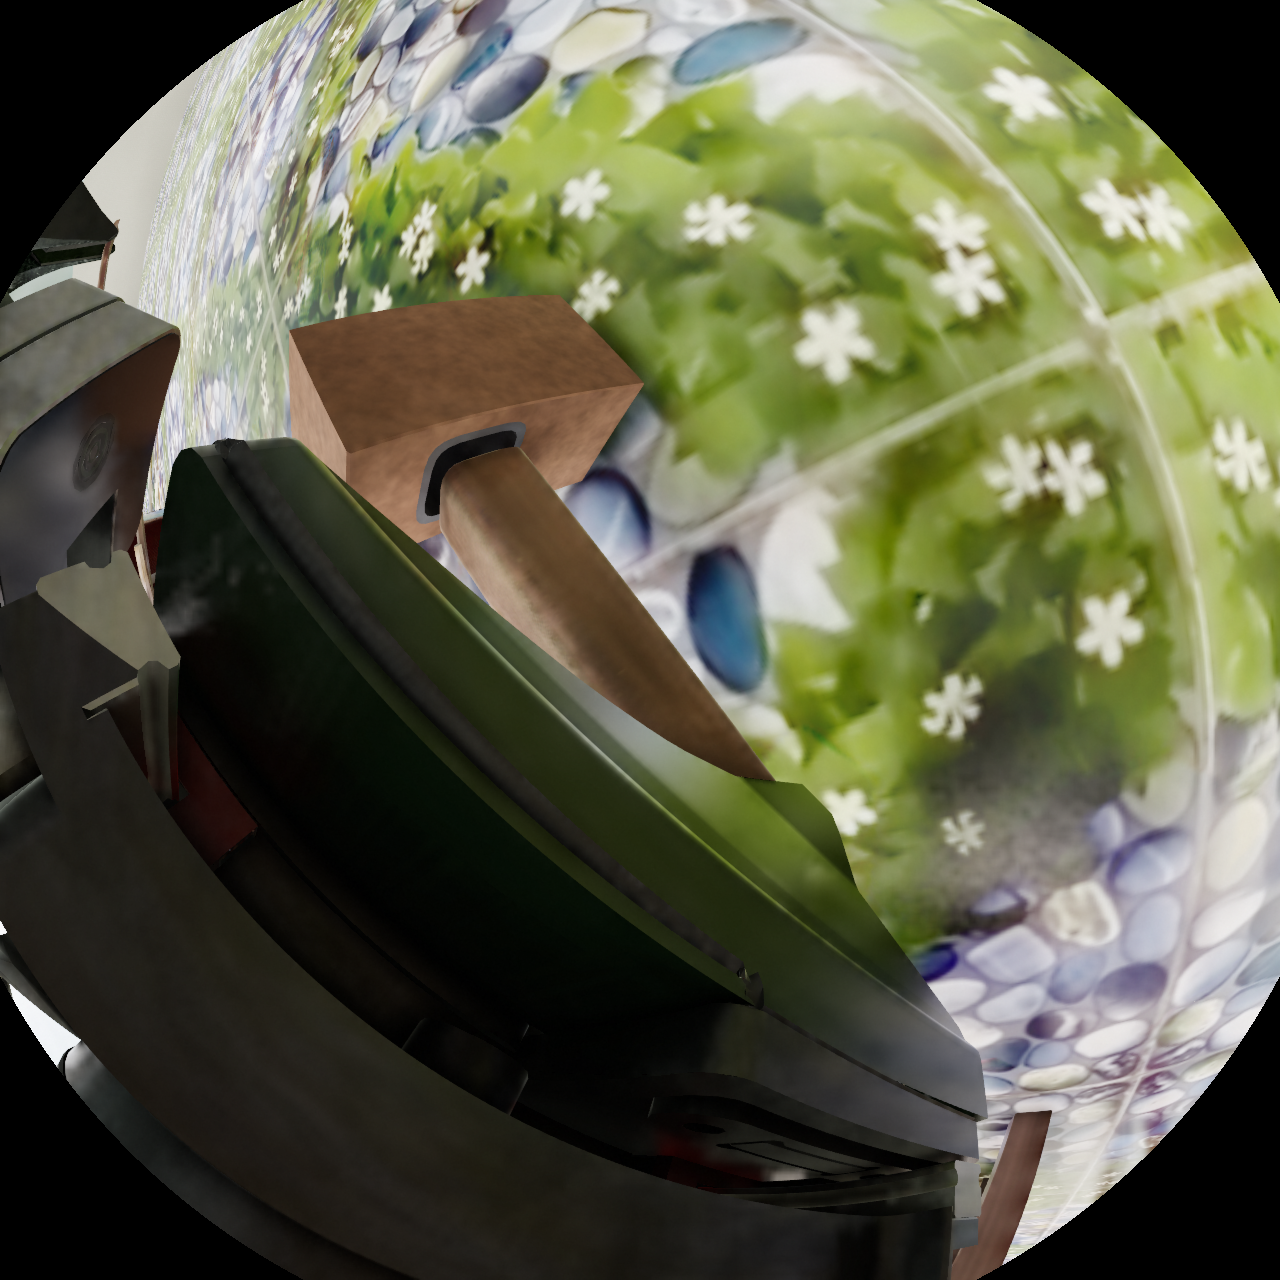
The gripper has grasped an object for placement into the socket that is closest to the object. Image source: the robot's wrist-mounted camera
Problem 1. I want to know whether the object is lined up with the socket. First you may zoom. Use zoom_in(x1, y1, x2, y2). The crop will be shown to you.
zoom_in(340, 310, 760, 730)
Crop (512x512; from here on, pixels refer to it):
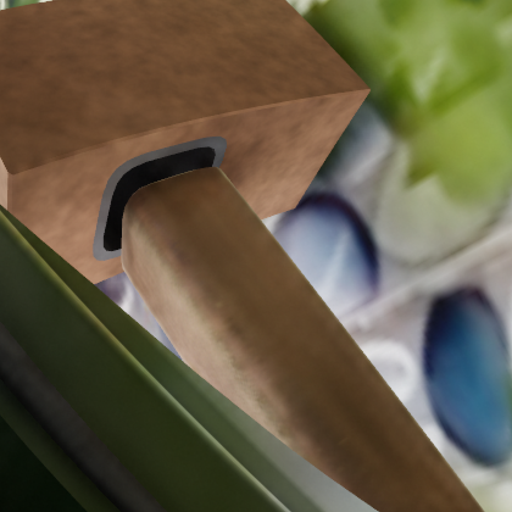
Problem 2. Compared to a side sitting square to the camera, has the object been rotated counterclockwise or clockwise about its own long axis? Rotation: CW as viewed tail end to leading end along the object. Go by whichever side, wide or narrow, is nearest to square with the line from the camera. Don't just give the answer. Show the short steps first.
Across its leading end, its midline runs from [121, 229] to [207, 198]
Square to the camera, that would run from [125, 242] to [205, 185]
So it's rolled about 27° clockwise
Answer: clockwise
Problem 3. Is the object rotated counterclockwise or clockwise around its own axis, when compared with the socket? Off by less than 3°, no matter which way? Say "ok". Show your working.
Across its leading end, its midline runs from [121, 229] to [207, 198]
Matched to the socket, that would run from [121, 226] to [206, 202]
So it's rolled about 5° counterclockwise
Answer: counterclockwise
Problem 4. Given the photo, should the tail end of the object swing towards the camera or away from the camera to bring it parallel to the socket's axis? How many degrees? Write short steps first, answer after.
If it were straight, the object would be seen about 62° from end-on
It's seen about 55° from end-on
Its tail end leans 62 - 55 = 7° towards the camera, so its leading end points away from the camera
Answer: away, 7°
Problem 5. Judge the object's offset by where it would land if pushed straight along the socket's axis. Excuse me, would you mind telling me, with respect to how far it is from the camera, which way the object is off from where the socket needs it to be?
Too far from the camera
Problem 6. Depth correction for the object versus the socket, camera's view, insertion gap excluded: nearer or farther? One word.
nearer
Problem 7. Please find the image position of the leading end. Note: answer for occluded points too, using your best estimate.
[165, 213]
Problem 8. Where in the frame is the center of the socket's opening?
[157, 200]
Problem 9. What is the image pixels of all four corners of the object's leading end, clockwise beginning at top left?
[122, 187], [215, 158], [200, 234], [120, 265]
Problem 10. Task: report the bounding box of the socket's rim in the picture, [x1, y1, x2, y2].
[103, 146, 215, 250]
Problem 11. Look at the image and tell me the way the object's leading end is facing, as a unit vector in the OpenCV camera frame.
[-0.59, -0.79, 0.17]
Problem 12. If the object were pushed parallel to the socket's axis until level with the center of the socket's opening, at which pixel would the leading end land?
[161, 207]
